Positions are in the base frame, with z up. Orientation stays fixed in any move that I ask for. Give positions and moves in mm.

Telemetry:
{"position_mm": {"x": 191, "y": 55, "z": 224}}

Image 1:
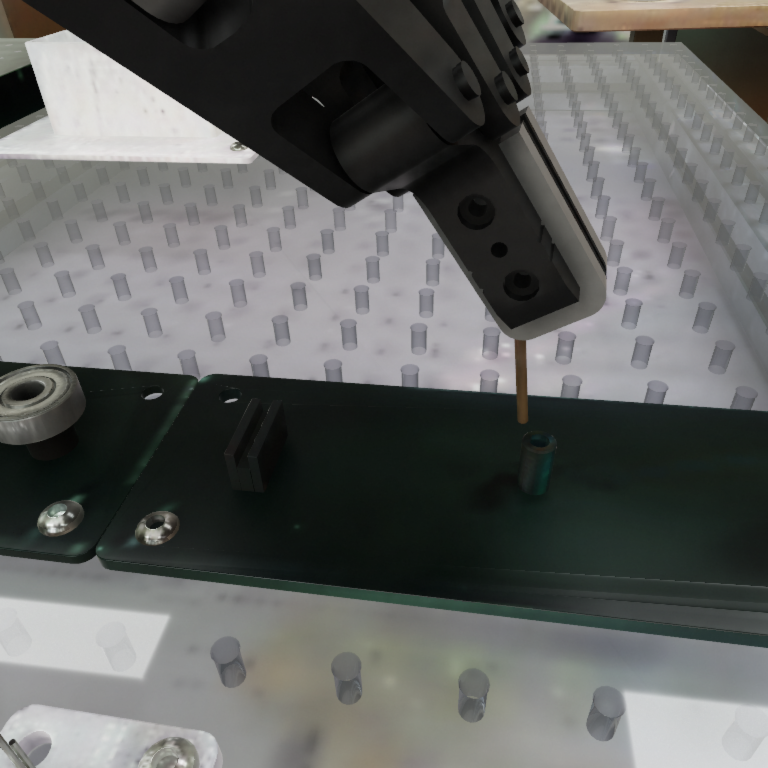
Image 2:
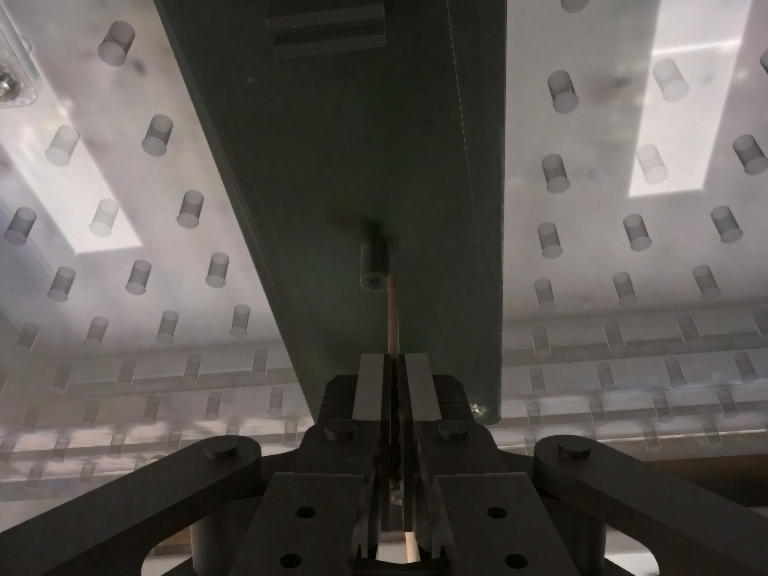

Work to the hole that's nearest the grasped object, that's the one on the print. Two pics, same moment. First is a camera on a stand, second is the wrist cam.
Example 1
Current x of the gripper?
191
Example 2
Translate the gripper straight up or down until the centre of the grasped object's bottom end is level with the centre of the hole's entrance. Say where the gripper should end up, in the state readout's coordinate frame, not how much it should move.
{"x": 191, "y": 55, "z": 223}
